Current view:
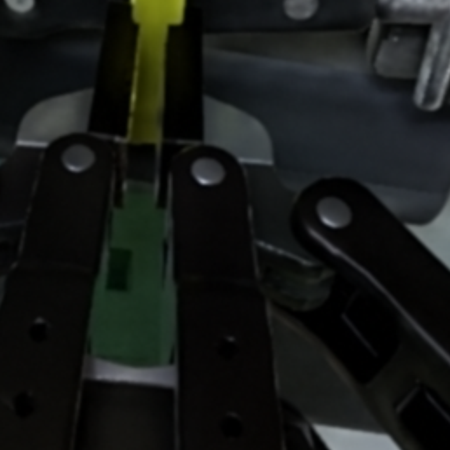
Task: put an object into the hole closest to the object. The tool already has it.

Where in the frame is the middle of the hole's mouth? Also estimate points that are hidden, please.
[110, 268]
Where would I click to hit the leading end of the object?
[146, 128]
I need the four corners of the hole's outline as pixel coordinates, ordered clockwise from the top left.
[88, 245], [132, 249], [132, 291], [86, 288]
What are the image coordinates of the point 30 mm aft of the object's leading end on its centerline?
[154, 37]
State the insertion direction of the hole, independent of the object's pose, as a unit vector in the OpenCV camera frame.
[-0.13, 0.67, 0.73]
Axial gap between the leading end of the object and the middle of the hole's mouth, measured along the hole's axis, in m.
0.0674 m
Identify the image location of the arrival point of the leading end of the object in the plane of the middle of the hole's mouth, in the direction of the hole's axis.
[110, 269]
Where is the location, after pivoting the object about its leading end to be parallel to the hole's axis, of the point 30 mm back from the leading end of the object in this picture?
[170, 34]
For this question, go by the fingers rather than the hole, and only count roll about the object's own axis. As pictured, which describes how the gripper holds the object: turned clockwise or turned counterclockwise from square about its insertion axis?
It's held turned counterclockwise from square.
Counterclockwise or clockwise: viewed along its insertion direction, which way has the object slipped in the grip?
It has slipped counterclockwise in the grip.
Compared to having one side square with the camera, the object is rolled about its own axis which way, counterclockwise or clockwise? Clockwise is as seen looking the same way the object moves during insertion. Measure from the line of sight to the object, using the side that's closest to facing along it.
Counterclockwise
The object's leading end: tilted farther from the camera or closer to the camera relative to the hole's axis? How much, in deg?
Farther, 4°
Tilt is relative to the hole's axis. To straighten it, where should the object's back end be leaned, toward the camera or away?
It should be leaned away from the camera.
